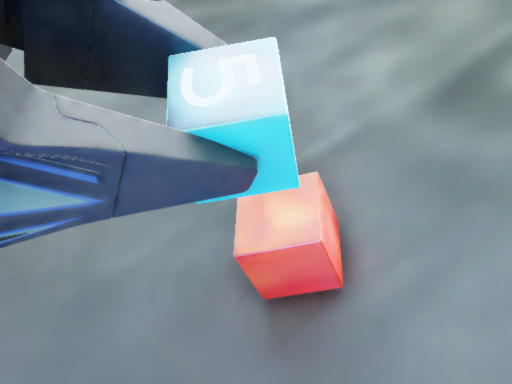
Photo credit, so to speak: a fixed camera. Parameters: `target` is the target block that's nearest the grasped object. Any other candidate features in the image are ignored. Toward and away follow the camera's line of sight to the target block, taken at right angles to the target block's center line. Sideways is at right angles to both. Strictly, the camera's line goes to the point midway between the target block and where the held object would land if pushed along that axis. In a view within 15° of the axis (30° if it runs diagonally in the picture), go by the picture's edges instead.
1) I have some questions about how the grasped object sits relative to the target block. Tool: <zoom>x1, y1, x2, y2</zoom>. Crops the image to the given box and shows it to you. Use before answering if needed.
<zoom>130, 0, 430, 300</zoom>
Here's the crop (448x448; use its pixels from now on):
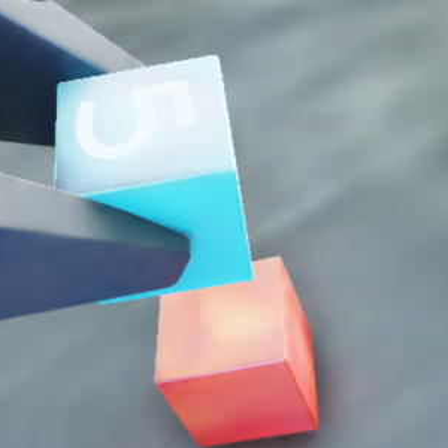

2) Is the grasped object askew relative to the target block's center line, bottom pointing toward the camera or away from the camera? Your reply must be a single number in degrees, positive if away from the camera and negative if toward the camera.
7

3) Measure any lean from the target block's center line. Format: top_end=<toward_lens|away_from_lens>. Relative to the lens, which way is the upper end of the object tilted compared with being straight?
top_end=toward_lens

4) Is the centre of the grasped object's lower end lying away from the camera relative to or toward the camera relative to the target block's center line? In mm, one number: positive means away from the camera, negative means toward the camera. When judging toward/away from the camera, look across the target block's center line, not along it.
-1.5

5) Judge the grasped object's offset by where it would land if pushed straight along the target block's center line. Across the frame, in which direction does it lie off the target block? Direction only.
left

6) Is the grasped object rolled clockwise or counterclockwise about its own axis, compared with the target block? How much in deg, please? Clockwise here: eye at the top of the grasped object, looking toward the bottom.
counterclockwise, 5°

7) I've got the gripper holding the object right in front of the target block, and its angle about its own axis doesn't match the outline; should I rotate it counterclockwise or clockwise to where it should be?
Rotate it 5° clockwise.

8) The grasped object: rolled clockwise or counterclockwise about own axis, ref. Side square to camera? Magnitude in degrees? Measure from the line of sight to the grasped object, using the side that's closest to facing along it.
clockwise, 8°

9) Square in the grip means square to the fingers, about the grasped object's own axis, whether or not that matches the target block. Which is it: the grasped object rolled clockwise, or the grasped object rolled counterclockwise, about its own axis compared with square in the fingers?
counterclockwise

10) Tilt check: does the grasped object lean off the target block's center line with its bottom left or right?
left
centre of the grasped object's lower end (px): (170, 235)
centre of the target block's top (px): (218, 316)
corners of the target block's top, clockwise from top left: (160, 279), (281, 253), (286, 360), (152, 384)
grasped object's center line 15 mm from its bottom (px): (156, 182)
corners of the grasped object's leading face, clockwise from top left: (96, 193), (236, 169), (254, 282), (97, 306)
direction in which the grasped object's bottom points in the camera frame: [0.16, 0.60, 0.79]
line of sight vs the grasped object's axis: 42°
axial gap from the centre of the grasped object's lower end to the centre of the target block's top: 30.0 mm
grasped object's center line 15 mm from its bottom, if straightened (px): (142, 181)
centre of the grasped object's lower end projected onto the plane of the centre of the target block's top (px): (218, 322)
